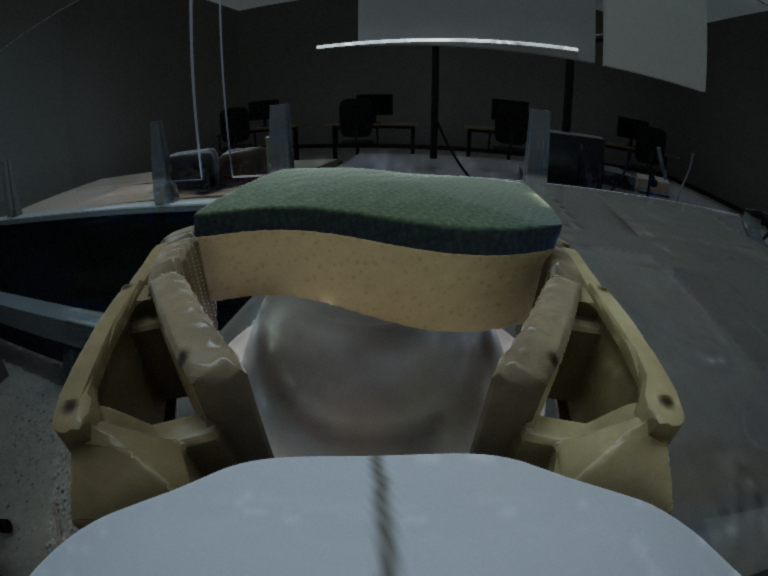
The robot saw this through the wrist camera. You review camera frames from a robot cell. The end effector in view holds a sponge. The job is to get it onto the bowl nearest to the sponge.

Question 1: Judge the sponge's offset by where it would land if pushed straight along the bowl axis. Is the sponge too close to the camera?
Yes.

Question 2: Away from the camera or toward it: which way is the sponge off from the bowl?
toward

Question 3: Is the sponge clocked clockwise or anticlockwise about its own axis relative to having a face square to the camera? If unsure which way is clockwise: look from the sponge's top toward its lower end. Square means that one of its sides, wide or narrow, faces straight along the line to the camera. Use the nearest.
Clockwise

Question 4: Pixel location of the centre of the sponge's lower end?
[372, 269]

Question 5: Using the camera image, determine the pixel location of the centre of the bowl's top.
[371, 281]

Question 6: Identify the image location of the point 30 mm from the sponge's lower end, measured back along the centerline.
[371, 187]

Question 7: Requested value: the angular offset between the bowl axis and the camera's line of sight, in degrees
65 degrees

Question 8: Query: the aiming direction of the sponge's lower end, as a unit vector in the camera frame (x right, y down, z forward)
[-0.01, 0.90, 0.44]

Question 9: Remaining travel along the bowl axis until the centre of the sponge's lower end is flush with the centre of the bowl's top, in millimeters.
7 mm

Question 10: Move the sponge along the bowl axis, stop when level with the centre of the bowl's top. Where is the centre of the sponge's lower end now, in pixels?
[372, 288]
